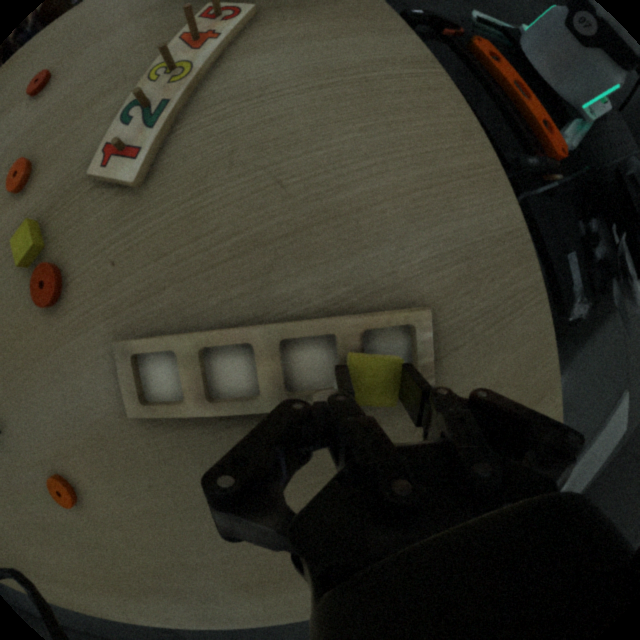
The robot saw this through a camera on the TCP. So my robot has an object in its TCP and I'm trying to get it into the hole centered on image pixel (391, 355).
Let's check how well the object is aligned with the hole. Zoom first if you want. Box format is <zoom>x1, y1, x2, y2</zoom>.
<zoom>280, 310, 450, 480</zoom>
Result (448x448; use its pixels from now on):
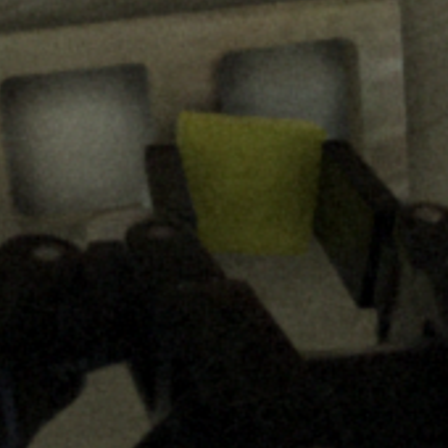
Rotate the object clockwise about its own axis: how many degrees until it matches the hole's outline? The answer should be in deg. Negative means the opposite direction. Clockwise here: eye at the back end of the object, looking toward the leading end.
-11
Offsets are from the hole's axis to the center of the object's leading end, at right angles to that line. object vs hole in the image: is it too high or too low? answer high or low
low
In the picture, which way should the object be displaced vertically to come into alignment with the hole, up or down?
Up
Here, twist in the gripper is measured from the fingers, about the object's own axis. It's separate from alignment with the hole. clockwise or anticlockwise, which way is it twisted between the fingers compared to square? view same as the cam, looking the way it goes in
clockwise
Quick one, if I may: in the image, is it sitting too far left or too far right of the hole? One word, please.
left
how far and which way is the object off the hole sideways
15 mm left
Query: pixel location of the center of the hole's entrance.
[294, 119]
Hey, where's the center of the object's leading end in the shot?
[239, 177]
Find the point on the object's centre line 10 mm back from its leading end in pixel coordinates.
[248, 191]
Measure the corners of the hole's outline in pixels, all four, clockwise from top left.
[215, 52], [357, 35], [365, 180], [227, 202]
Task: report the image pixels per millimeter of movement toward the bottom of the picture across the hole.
4.2
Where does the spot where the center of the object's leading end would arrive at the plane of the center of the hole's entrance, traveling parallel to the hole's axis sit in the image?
[233, 172]
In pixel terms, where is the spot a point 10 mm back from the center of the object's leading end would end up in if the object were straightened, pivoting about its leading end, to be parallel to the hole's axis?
[251, 189]
